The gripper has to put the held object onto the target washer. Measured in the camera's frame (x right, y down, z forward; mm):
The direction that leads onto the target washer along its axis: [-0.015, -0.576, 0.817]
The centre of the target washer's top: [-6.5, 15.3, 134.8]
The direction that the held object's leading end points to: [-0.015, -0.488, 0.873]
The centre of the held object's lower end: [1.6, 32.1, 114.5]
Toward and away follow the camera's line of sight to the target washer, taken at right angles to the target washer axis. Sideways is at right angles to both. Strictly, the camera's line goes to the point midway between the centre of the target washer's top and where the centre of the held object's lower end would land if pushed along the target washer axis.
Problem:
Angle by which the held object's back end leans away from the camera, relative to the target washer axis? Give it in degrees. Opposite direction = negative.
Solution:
-6
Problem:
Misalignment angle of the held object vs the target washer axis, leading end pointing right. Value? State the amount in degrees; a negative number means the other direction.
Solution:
0
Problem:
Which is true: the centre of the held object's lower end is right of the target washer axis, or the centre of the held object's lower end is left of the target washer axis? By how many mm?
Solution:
7.7 mm right
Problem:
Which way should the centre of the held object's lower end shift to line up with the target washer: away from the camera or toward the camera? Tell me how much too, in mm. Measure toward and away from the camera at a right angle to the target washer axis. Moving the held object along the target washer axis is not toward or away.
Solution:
1.9 mm toward
